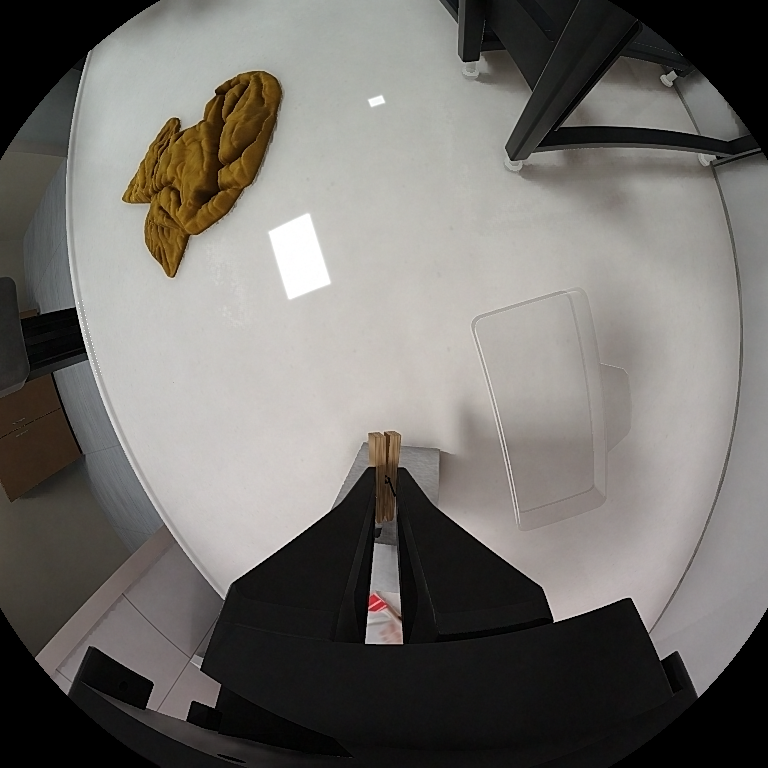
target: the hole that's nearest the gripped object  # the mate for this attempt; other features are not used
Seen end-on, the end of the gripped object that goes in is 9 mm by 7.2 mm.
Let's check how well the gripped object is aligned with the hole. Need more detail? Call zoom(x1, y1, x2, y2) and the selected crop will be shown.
zoom(310, 440, 430, 560)
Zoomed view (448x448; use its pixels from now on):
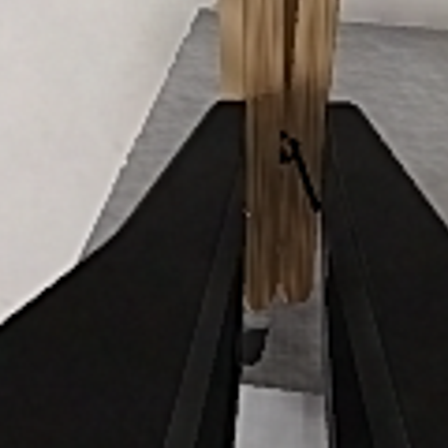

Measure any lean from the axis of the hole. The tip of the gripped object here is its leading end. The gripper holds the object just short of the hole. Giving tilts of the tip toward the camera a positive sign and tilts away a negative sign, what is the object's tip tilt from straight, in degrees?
+11°
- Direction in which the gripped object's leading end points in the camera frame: [-0.04, 0.99, 0.11]

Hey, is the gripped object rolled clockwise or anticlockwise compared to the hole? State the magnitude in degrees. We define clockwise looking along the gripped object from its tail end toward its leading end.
32 degrees anticlockwise

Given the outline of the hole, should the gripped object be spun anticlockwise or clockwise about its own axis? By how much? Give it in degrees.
32 degrees clockwise
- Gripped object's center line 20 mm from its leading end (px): [274, 129]
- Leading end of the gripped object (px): [267, 293]

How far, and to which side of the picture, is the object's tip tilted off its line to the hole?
2° to the left

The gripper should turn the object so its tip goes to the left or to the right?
So the tip goes to the right.

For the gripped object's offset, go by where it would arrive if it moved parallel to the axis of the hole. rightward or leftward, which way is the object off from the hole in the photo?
rightward

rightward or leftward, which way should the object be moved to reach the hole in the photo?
leftward
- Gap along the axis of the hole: 7 mm
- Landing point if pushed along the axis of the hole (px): [267, 335]
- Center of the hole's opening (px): [222, 335]
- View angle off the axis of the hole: 45 degrees

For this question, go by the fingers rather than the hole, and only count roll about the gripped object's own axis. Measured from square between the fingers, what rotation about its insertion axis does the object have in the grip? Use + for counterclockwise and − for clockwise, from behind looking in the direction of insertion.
23°

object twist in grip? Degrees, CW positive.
-23°
